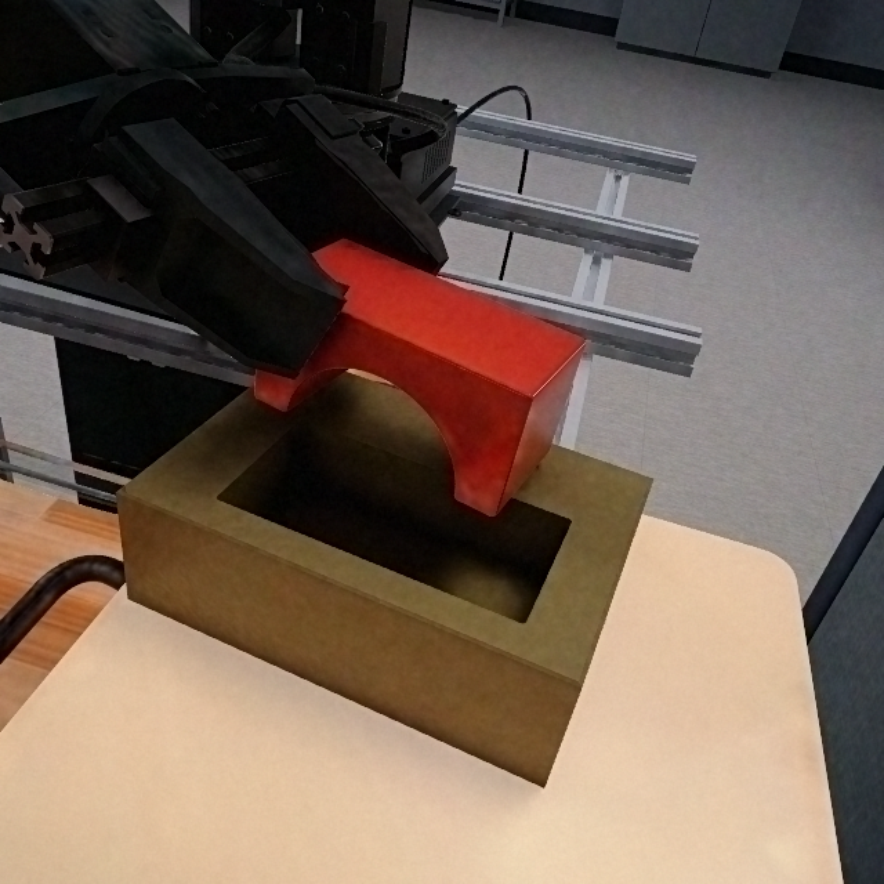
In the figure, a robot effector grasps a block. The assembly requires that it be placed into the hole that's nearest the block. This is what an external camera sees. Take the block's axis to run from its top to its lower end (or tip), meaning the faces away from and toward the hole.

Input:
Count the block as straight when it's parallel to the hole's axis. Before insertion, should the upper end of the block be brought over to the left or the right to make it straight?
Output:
left

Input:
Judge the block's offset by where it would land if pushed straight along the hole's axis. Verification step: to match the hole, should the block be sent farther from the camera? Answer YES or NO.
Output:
NO

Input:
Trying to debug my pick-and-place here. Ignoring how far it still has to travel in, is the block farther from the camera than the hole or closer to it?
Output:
Farther

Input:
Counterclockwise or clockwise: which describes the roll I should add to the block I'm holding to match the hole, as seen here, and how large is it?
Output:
Counterclockwise, 6°.

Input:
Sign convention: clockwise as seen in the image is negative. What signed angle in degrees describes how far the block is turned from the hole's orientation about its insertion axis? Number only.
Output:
-6

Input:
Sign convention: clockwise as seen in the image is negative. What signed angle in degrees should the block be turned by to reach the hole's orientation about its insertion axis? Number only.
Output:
6
